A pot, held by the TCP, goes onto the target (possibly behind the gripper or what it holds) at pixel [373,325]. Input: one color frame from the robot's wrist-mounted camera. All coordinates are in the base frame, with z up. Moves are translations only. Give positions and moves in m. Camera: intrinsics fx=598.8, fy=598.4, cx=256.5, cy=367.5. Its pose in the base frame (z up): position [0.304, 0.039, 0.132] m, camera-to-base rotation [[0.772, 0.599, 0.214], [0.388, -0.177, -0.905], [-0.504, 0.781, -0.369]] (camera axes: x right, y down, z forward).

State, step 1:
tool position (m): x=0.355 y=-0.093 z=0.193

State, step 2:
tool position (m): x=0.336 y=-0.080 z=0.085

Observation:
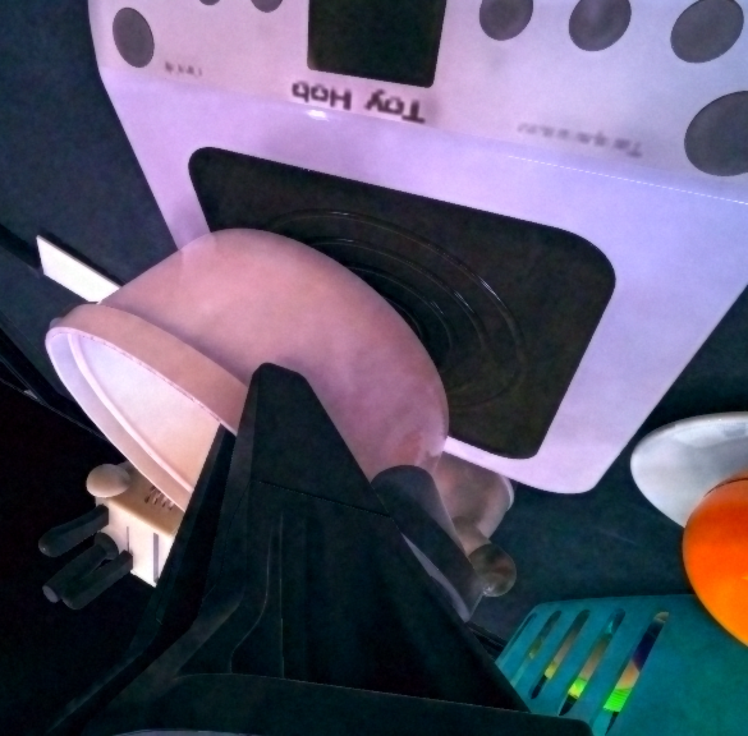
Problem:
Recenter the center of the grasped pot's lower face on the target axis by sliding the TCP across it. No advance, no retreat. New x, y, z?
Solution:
x=0.344 y=-0.064 z=0.085
